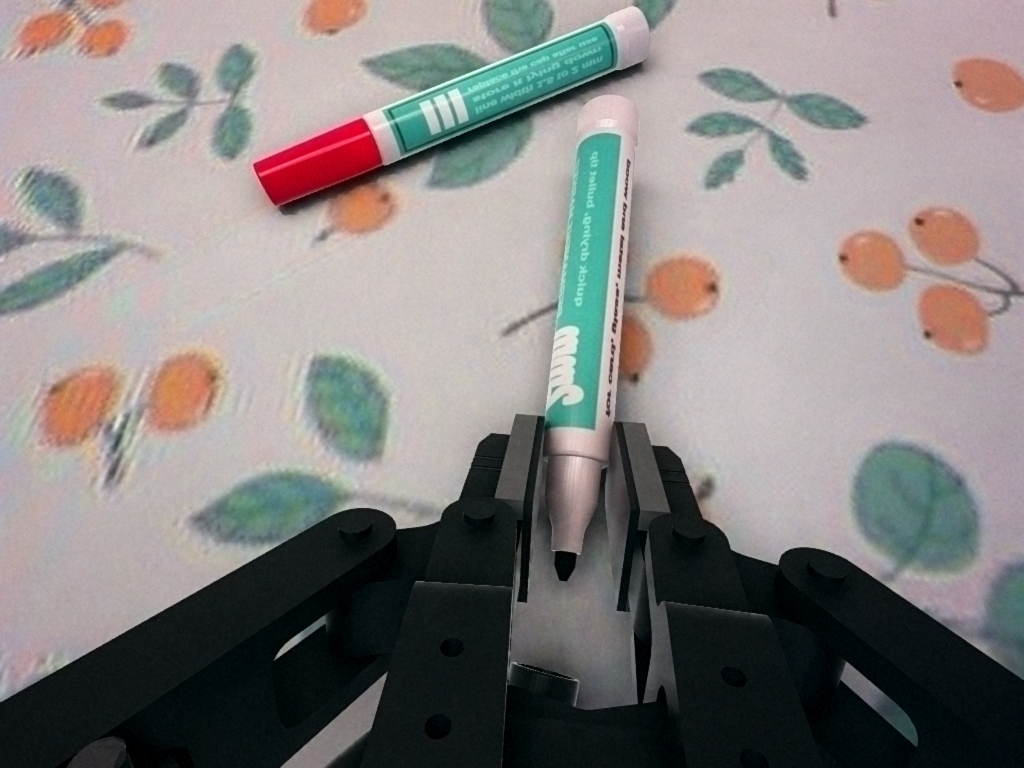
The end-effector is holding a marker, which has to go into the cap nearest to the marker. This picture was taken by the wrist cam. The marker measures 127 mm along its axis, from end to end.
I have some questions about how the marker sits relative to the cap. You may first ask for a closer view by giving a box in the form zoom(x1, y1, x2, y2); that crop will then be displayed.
zoom(330, 410, 680, 760)
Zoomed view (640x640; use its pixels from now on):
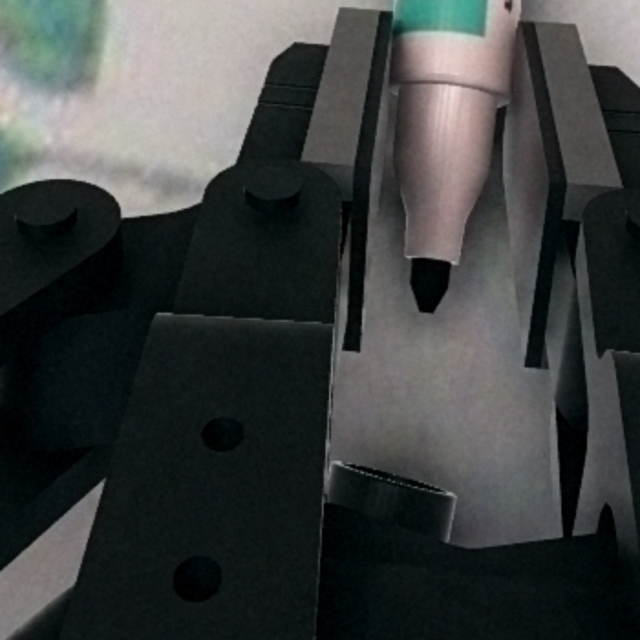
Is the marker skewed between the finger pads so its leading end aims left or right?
Left
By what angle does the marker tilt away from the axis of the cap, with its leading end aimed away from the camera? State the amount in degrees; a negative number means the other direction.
4
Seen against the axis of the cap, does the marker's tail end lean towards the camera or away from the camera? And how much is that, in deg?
Towards, 4°
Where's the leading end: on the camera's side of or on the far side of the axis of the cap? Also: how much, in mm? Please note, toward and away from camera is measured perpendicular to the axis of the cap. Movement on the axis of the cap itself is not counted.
Can't tell exactly from this view: probably between 14.0 mm to the camera's side and 1.0 mm to the far side. I'd look again from closer, or from another side.
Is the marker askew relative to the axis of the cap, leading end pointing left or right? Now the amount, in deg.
Right, 6°
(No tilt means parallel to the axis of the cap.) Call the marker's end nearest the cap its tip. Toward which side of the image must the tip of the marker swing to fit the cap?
Left
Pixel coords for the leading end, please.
[426, 312]
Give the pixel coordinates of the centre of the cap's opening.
[393, 477]
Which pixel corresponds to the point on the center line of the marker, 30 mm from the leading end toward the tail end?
[451, 65]
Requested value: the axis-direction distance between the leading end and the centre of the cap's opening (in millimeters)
18.4 mm
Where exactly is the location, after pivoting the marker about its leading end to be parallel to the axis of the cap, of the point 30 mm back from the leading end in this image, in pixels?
[474, 73]
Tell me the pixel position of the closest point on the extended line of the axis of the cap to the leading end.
[425, 319]
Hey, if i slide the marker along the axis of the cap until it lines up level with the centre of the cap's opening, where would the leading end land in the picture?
[392, 482]
